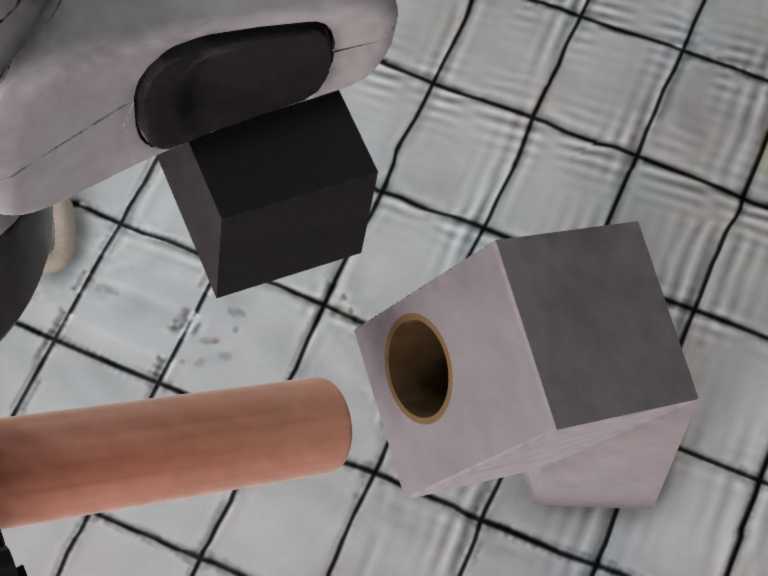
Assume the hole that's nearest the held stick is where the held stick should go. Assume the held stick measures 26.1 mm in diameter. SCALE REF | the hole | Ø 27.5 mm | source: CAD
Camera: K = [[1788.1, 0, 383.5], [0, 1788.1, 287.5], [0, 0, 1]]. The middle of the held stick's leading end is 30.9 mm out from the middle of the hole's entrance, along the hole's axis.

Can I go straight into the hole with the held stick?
No. Swing the held stick's tail end 2 degrees down in the image and 2 degrees away from the camera, pivoting on its leading end. Shift the held stick 10.3 mm up in the image and 3.5 mm toward the camera. Then slide it straight in.
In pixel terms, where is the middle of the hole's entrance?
(417, 368)
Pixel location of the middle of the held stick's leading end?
(325, 424)
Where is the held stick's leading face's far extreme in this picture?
(298, 429)
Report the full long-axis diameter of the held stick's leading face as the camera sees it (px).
97 px
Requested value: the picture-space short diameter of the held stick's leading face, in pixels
55 px
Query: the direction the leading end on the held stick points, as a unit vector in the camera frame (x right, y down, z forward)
[0.79, -0.08, 0.60]
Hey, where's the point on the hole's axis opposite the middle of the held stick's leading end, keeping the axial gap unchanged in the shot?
(325, 385)
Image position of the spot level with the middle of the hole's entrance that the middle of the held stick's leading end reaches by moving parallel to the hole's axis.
(417, 406)
